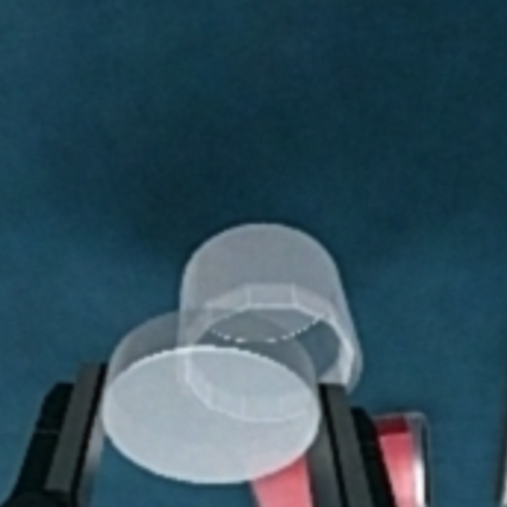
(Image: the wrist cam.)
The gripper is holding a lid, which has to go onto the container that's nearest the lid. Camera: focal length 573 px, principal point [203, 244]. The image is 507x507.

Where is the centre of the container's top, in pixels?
[268, 367]

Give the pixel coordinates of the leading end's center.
[211, 384]

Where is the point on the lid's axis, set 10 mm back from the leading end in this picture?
[210, 415]

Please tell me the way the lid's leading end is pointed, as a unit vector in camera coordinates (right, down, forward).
[0.04, -0.59, 0.81]

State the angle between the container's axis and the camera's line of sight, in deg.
47

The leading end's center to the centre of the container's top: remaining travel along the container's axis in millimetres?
9.4 mm

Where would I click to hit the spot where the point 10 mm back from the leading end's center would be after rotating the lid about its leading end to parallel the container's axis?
[211, 415]

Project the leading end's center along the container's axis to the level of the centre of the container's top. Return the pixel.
[211, 358]

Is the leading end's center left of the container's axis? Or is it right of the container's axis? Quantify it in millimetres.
15.6 mm left

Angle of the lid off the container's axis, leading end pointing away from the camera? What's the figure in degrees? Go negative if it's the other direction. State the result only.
-1

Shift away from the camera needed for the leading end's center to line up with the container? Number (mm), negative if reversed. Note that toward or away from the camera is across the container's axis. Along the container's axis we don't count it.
4.7

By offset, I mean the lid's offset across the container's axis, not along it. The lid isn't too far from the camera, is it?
No, it isn't.
